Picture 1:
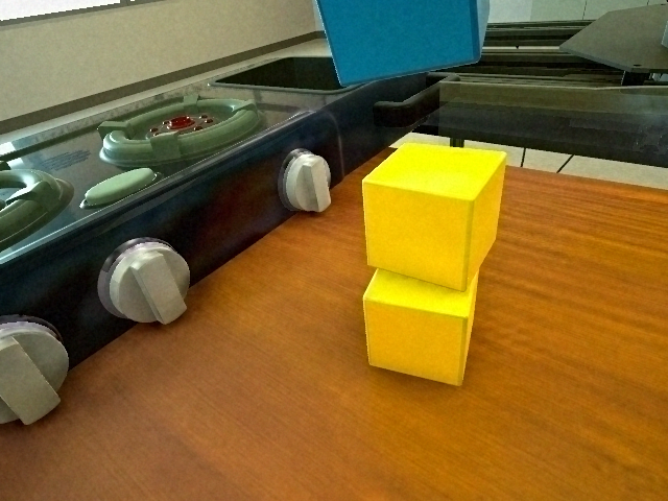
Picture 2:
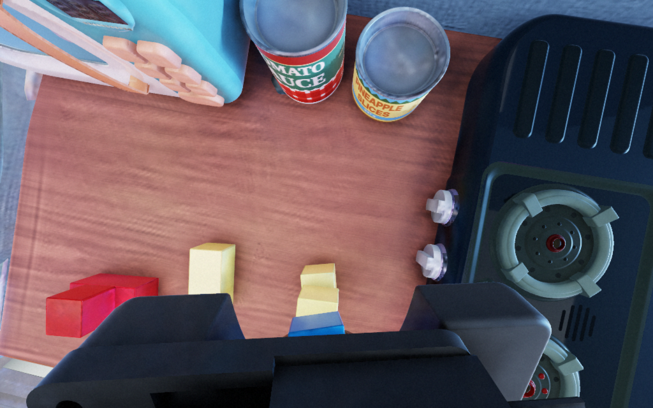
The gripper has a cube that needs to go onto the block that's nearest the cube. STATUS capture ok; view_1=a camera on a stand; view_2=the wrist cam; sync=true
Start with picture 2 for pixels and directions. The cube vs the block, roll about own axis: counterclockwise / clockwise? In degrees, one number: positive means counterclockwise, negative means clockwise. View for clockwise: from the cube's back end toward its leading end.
+12

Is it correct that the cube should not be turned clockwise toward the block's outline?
No

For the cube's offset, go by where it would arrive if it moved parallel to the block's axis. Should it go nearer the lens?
No

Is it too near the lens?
Yes

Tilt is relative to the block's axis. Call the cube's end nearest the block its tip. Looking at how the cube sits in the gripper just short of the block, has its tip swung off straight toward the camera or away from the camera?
Its tip has swung 12° away from the camera.

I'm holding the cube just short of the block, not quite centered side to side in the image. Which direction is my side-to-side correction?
Leftward.

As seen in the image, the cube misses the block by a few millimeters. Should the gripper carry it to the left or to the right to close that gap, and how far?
To the left, 3 mm

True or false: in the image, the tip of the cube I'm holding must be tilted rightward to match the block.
True

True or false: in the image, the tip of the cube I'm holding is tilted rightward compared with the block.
False

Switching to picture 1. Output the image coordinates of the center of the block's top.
x=434, y=165

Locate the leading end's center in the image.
x=416, y=49

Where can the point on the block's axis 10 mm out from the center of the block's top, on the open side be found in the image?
x=435, y=129

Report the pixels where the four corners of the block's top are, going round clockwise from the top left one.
x=358, y=180, x=404, y=141, x=508, y=150, x=476, y=199

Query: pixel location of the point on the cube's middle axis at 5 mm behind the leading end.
x=413, y=26

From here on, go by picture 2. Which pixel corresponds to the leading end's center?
x=318, y=338

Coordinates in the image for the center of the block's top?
x=315, y=319

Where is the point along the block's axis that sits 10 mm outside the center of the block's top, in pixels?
x=314, y=326

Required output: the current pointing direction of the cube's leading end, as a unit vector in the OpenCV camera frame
[-0.06, 0.17, 0.98]

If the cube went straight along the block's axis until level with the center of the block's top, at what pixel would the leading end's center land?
x=321, y=315

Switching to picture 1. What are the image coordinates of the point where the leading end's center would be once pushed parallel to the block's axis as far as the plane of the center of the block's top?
x=417, y=168

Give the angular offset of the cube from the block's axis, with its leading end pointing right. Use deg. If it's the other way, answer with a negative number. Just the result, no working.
+9

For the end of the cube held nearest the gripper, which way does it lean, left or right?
left

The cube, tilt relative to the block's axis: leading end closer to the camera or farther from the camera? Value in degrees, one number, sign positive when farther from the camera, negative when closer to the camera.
+9

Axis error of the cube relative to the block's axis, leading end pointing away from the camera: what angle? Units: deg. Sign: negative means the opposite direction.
+9

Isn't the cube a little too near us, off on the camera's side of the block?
Yes

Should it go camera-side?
No.
